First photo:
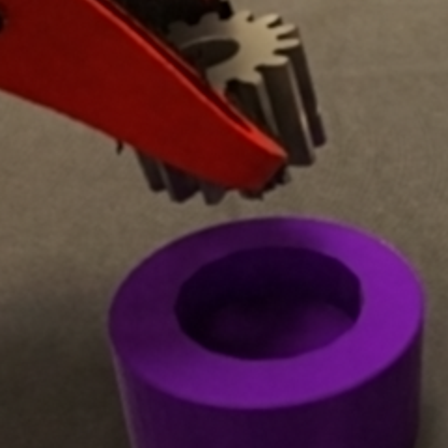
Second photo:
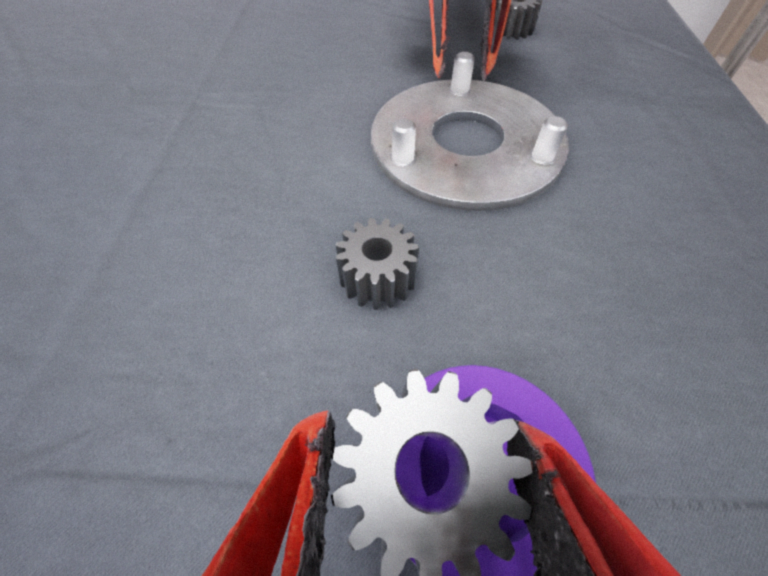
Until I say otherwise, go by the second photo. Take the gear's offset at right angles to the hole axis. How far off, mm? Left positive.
23.1 mm
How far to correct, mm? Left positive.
-23.1 mm
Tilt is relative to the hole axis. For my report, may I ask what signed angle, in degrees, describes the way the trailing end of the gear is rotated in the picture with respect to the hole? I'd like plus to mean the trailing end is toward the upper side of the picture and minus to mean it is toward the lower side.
-11°
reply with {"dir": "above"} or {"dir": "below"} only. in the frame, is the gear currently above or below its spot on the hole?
{"dir": "below"}
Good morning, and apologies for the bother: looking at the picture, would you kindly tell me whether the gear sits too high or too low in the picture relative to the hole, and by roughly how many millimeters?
Too low, by 3.3 mm
